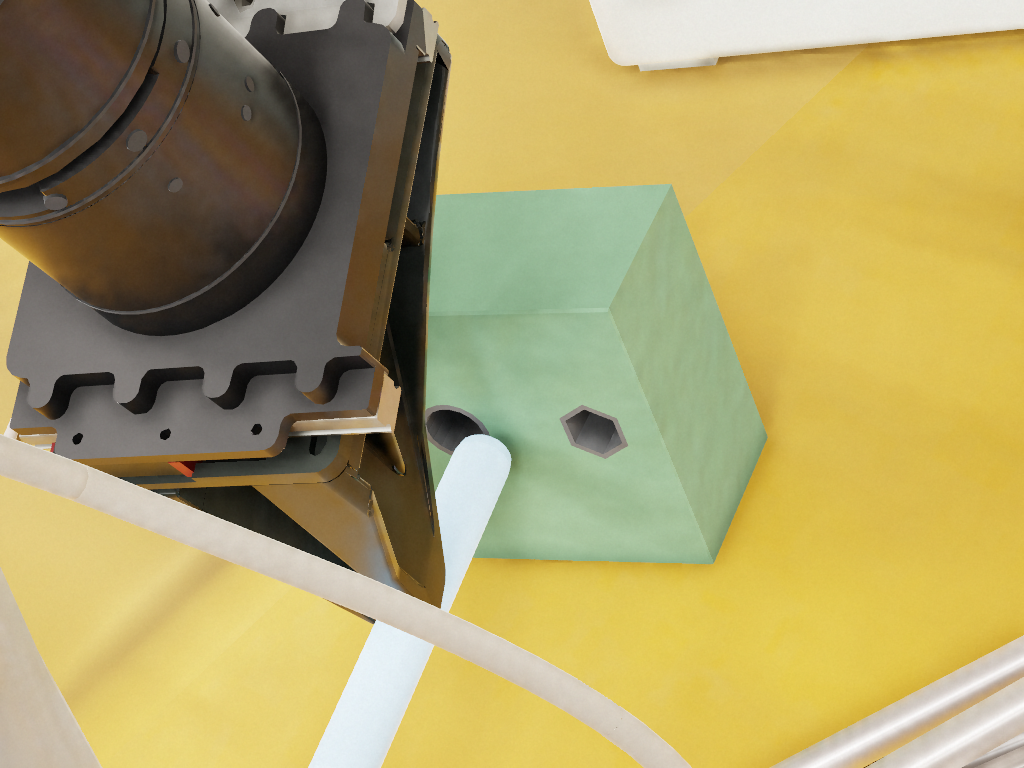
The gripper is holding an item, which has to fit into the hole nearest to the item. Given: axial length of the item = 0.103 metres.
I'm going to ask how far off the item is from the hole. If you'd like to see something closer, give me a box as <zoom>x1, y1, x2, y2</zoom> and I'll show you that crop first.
<zoom>370, 360, 630, 620</zoom>
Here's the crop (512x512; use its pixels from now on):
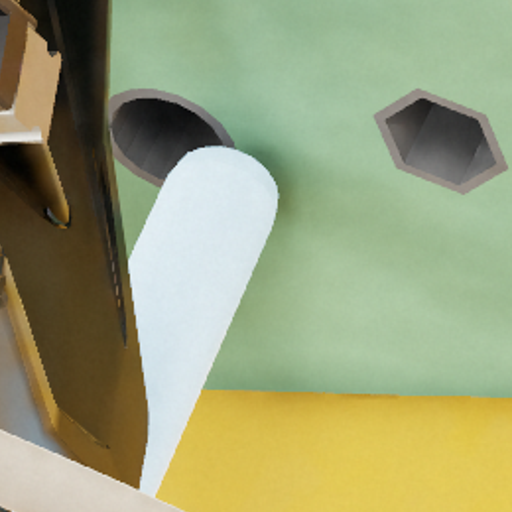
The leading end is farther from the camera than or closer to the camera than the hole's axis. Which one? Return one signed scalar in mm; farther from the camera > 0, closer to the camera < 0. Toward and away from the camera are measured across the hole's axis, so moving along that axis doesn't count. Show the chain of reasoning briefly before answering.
Leading end at [229, 178], hole at [167, 141]
Gap along the axis ≈ 3.7 mm
Pushed straight in, it lands at [241, 157]
Its miss has a component of 20.4 px closer to the camera
Scale that way ≈ 5.44 px/mm
Offset = 20.4 / 5.44 = 3.7 mm
Final answer: -3.7
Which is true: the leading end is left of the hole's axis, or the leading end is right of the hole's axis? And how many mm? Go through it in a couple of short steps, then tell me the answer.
Leading end at [229, 178], hole at [167, 141]
Gap along the axis ≈ 3.7 mm
Pushed straight in, it lands at [241, 157]
Its miss has a component of 72.2 px right
Scale that way ≈ 8.63 px/mm
Offset = 72.2 / 8.63 = 8.4 mm
Final answer: right, 8.4 mm
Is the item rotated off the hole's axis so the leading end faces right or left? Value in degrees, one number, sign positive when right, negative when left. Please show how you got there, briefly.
Leading end at [229, 178]
30 mm back along its center line: [146, 365]
If it were straight, that would be at [133, 364]
The difference has a component of 12.2 px right
At about 8.96 px/mm, that's 12.2 / 8.96 = 1.4 mm
Its back end leans asin(1.4 / 30) = 3° that way, so its leading end points left
Final answer: -3
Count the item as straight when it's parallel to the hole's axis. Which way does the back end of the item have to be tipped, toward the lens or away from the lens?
Away from the lens
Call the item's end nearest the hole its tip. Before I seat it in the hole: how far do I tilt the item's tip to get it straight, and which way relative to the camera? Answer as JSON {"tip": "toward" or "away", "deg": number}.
{"tip": "toward", "deg": 2}
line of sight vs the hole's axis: 51°
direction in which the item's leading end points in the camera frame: [0.30, -0.68, 0.67]
